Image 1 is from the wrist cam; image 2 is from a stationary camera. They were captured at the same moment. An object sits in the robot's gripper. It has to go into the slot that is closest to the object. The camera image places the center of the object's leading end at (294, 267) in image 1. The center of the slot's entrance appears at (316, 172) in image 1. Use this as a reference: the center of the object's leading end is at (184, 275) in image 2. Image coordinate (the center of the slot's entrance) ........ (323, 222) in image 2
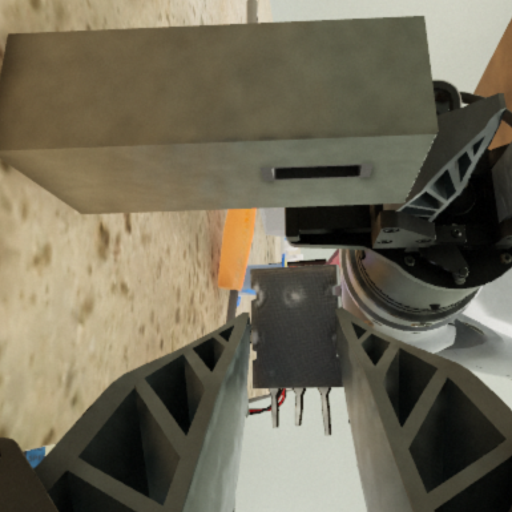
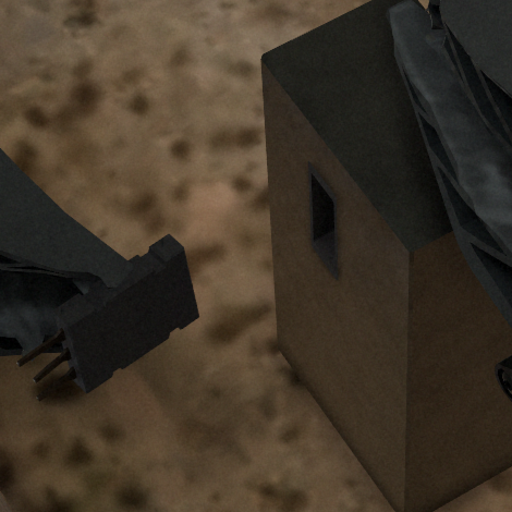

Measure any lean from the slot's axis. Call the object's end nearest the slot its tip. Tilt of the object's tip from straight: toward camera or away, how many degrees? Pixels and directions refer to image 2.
Away, 4°

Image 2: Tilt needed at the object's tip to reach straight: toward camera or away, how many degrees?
Toward, 4°

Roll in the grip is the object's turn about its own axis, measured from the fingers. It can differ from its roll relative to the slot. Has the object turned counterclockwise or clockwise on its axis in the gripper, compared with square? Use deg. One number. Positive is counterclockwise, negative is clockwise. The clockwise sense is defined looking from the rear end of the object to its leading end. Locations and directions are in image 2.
12

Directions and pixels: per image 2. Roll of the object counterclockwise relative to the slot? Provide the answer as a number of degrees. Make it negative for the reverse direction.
9

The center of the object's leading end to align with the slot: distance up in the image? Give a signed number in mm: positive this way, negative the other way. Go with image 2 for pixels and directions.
-2.9

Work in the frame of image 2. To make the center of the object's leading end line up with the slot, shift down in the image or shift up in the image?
down

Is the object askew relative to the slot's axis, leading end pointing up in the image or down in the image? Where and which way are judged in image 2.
up

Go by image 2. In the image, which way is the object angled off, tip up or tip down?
Tip up

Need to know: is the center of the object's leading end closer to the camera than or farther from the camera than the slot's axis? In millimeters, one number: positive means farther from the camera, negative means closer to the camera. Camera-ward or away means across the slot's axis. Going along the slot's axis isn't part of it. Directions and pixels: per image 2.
8.3

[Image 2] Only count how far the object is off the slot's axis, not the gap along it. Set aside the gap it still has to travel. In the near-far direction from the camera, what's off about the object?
It's too far from the camera.

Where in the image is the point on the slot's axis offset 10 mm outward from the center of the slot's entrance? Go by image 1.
(318, 210)

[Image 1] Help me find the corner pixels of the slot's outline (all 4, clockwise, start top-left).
(271, 168), (361, 165), (359, 176), (274, 179)

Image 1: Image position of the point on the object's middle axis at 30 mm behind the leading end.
(300, 408)

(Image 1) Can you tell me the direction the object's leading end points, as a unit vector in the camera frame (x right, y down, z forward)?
[-0.04, -0.98, 0.20]

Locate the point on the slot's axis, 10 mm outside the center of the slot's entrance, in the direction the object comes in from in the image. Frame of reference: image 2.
(275, 246)

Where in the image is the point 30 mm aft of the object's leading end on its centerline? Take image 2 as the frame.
(48, 367)

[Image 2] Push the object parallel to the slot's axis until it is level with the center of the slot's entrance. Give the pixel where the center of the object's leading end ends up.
(304, 213)

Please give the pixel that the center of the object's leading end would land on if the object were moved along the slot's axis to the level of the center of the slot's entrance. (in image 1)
(292, 163)
